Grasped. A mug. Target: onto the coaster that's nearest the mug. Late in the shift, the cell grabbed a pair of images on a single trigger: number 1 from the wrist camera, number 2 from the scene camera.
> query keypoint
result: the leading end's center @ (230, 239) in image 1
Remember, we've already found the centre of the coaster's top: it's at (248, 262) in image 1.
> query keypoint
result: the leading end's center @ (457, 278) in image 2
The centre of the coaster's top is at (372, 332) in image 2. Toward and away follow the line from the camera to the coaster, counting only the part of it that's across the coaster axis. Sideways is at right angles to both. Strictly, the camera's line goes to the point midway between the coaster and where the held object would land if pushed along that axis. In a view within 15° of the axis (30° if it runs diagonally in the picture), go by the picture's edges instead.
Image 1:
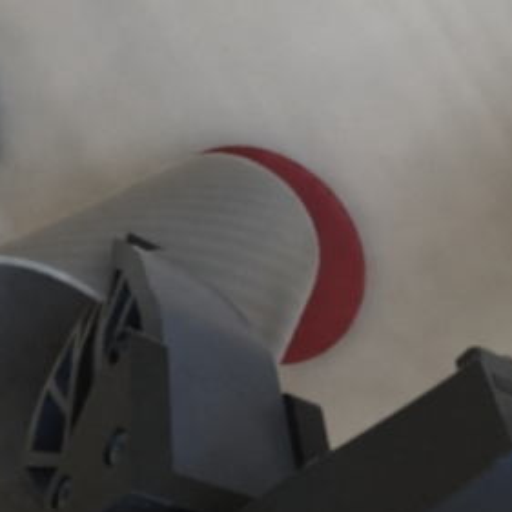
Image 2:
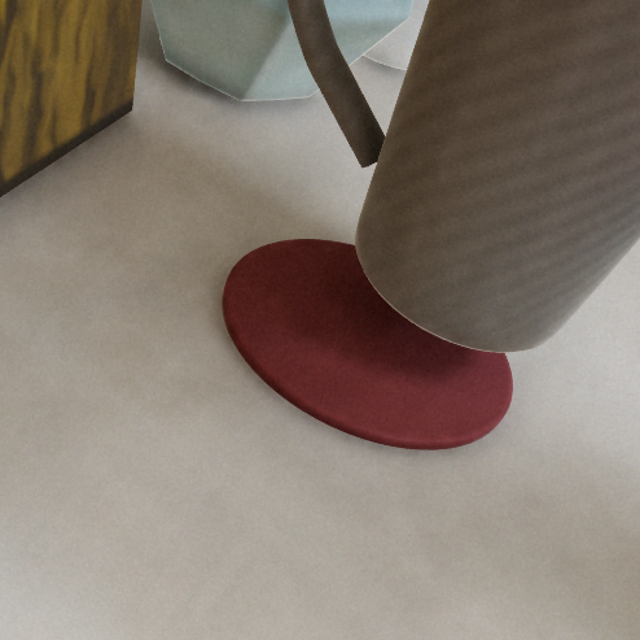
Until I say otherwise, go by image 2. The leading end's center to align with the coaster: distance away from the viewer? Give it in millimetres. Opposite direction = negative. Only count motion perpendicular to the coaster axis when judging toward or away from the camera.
-13
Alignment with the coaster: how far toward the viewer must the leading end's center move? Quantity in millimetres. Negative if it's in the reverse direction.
13
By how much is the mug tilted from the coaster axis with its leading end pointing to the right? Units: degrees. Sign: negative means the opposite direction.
-1
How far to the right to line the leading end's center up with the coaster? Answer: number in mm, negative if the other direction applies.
-15
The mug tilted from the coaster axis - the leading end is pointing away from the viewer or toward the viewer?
Away
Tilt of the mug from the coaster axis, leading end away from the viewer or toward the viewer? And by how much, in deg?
Away, 3 degrees
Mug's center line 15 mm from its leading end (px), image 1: (211, 259)
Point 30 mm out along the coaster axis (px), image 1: (209, 298)
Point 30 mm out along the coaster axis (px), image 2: (413, 248)
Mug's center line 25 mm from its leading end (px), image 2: (496, 207)
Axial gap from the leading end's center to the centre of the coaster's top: 21 mm
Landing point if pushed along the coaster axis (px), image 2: (427, 333)
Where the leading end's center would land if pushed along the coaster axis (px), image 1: (257, 217)
